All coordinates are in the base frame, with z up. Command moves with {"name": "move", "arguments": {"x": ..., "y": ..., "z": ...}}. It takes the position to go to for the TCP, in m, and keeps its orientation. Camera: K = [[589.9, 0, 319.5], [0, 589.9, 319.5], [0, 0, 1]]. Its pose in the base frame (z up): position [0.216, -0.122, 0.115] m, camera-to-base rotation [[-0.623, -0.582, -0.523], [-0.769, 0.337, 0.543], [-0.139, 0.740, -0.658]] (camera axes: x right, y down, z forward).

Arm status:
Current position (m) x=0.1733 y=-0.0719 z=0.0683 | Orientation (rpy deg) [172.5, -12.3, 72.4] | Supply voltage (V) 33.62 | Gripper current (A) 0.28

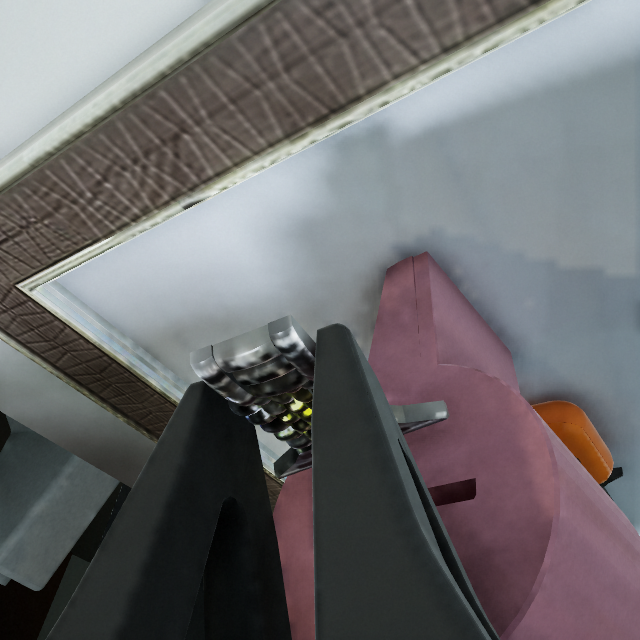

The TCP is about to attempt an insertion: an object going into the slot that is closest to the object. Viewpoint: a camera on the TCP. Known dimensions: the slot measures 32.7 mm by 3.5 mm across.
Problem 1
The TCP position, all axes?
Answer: x=0.1733 y=-0.0719 z=0.0683
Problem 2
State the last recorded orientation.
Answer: [172.5, -12.3, 72.4]
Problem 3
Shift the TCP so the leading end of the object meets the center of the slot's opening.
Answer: {"name": "move", "arguments": {"x": 0.1618, "y": -0.0706, "z": 0.0739}}
